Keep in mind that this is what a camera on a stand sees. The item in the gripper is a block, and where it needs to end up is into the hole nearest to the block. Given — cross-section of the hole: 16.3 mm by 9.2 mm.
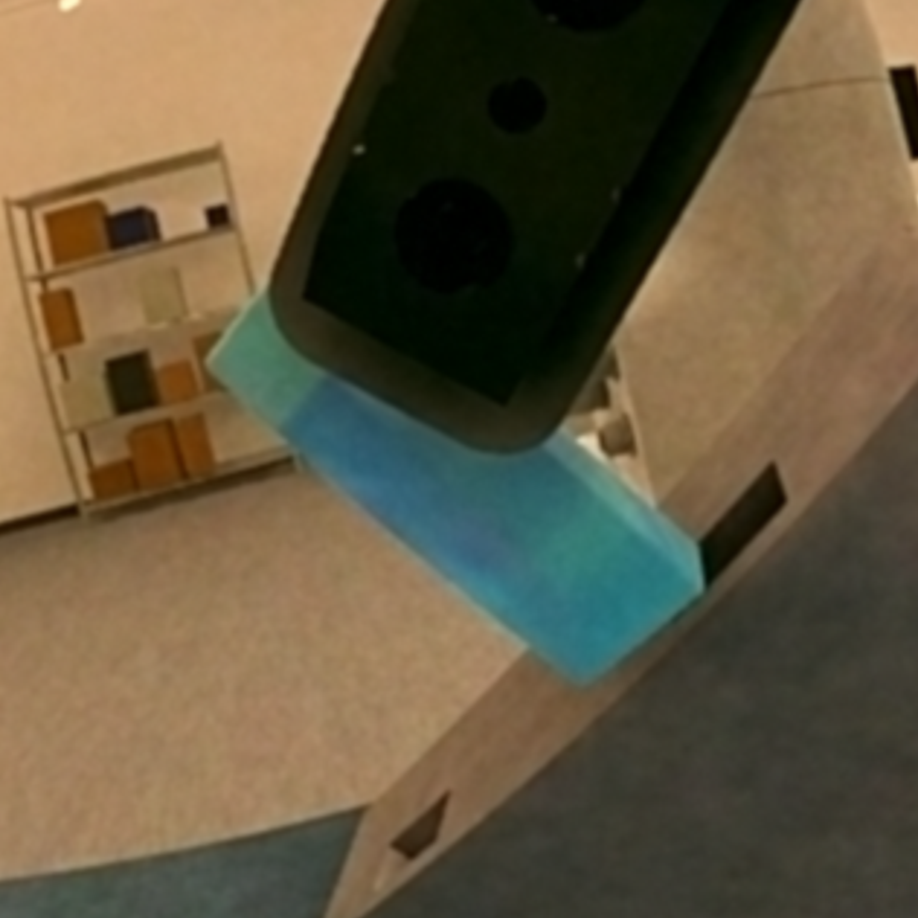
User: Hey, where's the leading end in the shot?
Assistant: [642, 619]
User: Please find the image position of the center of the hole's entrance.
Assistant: [724, 541]
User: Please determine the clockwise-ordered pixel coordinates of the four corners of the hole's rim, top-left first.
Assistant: [774, 457], [788, 501], [670, 626], [668, 573]
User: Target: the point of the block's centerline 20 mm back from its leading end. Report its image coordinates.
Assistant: [469, 472]
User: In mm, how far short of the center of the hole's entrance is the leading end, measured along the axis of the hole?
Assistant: 4 mm
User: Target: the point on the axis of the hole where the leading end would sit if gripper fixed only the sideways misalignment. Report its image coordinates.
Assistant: [689, 518]
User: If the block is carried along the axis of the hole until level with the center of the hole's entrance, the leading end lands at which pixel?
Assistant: [679, 642]
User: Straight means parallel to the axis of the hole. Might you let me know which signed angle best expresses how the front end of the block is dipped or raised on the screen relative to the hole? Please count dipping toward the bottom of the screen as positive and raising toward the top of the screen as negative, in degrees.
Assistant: +7°
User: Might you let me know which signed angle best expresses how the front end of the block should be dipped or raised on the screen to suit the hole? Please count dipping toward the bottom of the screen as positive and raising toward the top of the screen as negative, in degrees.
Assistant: -7°
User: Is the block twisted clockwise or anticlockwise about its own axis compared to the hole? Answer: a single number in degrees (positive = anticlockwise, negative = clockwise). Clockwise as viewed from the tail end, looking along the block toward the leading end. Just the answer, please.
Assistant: 1
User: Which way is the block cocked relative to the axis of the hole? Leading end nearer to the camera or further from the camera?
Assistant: Further
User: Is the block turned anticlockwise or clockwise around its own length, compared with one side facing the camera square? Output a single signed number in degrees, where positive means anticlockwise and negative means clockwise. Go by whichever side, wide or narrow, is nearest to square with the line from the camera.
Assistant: -25
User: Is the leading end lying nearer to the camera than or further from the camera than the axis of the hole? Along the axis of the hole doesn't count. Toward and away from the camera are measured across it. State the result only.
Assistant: Nearer
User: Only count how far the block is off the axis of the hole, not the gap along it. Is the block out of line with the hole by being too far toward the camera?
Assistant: Yes
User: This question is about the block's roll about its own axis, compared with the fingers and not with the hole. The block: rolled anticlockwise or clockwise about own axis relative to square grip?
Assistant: Anticlockwise
